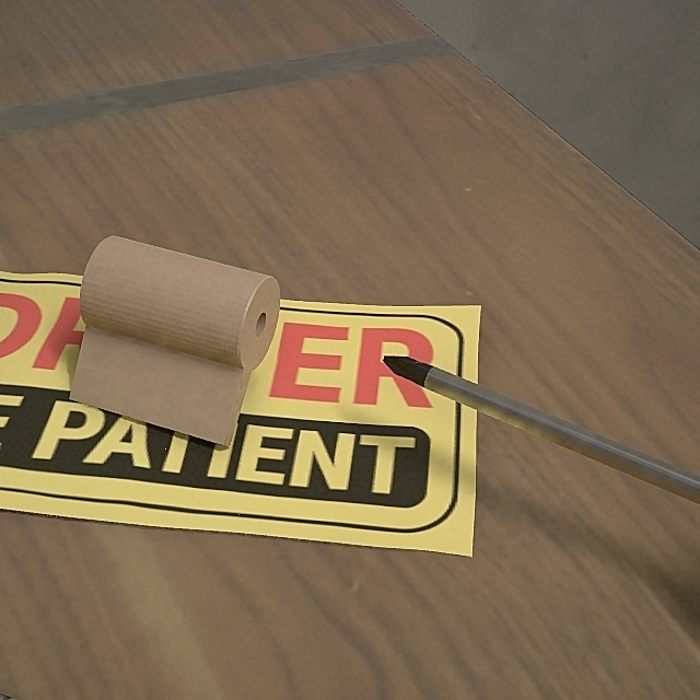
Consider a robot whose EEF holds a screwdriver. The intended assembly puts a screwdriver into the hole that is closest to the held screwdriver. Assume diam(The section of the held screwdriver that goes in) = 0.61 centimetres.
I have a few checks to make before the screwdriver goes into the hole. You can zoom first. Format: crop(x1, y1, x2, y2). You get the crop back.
crop(210, 170, 520, 480)
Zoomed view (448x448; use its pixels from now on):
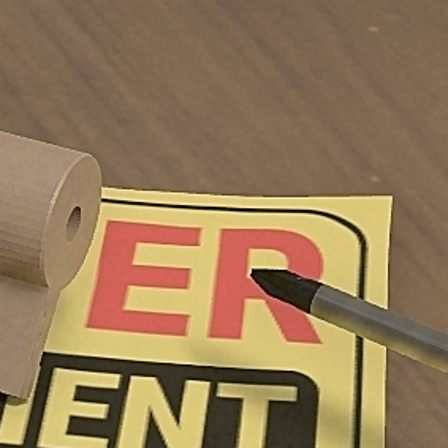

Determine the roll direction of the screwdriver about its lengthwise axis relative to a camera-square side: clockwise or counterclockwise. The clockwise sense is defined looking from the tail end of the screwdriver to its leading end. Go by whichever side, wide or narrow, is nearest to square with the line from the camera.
Counterclockwise

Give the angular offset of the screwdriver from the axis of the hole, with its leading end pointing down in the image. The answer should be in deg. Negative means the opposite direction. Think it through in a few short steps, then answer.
Leading end at (252, 272)
30 mm back along its center line: (399, 333)
If it were straight, that would be at (414, 315)
The difference has a component of 21.2 px down in the image
At about 5.82 px/mm, that's 21.2 / 5.82 = 3.6 mm
Its tail end leans asin(3.6 / 30) = 7° that way, so its leading end points up in the image
Final answer: -7

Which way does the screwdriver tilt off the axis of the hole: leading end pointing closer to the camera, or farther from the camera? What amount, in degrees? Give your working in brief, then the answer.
If it were straight, the screwdriver would be seen about 76° from end-on
It's seen about 65° from end-on
Its tail end leans 76 - 65 = 11° closer to the camera, so its leading end points farther from the camera
Final answer: Farther, 11°

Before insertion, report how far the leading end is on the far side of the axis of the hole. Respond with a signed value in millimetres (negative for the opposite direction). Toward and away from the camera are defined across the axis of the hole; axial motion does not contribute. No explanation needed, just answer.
-0.3
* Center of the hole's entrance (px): (73, 223)
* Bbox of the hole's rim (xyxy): [65, 206, 81, 241]
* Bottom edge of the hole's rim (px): (68, 241)
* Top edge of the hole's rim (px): (78, 205)
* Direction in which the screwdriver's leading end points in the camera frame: [-0.82, -0.35, 0.45]
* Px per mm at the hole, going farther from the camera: 1.8
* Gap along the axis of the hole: 34.7 mm
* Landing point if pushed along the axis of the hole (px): (72, 223)
